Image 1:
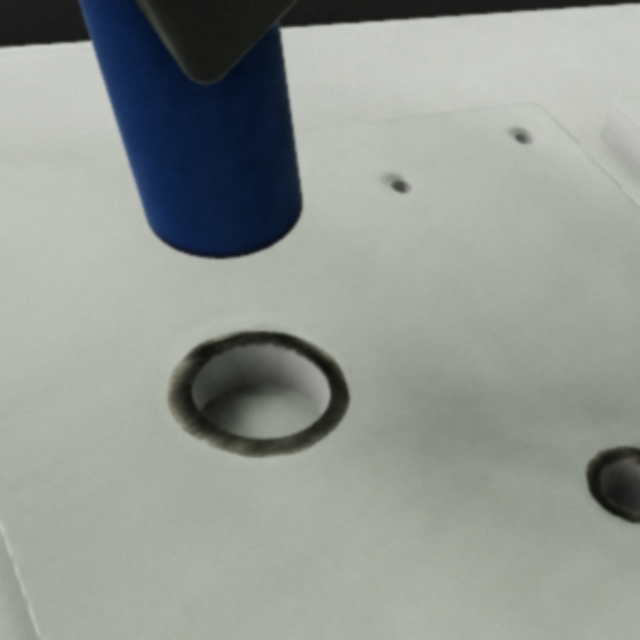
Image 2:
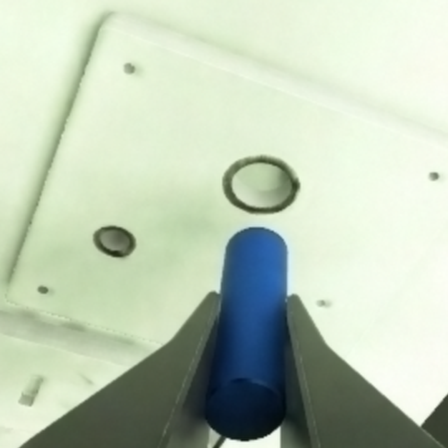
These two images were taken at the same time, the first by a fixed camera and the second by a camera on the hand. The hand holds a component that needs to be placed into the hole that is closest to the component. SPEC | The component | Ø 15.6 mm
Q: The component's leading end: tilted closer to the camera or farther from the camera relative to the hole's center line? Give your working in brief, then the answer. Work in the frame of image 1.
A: Leading end at (225, 207)
10 mm back along its center line: (208, 126)
If it were straight, that would be at (223, 120)
The difference has a component of 6.1 px closer to the camera
At about 5.81 px/mm, that's 6.1 / 5.81 = 1.0 mm
Its rear end leans asin(1.0 / 10) = 6° that way, so its leading end points farther from the camera
So: Farther
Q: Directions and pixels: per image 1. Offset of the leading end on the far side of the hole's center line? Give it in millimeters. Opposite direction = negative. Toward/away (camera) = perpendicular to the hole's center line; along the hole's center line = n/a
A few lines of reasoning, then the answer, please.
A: Image 1: leading end at (225, 207), hole at (262, 388)
Image 2: leading end at (256, 252), hole at (261, 186)
Let g be the gap along the axis, d the offset away from image 1's camera, and s the offset to the right in image 1
s ≈ -3.9 mm
In image 1 it looks 18.5 mm out along the axis: 0.7 g + 0.72 d + 0.02 s = 18.5
In image 2 it looks 0.3 mm across the axis (right is positive): 0.78 d - 0.63 s = 0.3
Solving: g = 29.4 mm, d = -2.8 mm
So: -2.8
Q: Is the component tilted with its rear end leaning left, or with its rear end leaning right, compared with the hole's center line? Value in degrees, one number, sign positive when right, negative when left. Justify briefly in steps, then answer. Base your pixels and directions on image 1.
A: Leading end at (225, 207)
10 mm back along its center line: (208, 126)
If it were straight, that would be at (223, 120)
The difference has a component of 15.6 px left
At about 11.07 px/mm, that's 15.6 / 11.07 = 1.4 mm
Its rear end leans asin(1.4 / 10) = 8° that way, so its leading end points right
So: -8
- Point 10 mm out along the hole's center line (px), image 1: (263, 330)
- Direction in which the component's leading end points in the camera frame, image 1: [-0.09, 0.55, 0.83]
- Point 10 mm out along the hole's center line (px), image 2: (259, 211)
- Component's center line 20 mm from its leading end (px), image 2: (252, 306)
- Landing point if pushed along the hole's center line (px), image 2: (263, 173)
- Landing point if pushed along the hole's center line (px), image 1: (230, 404)
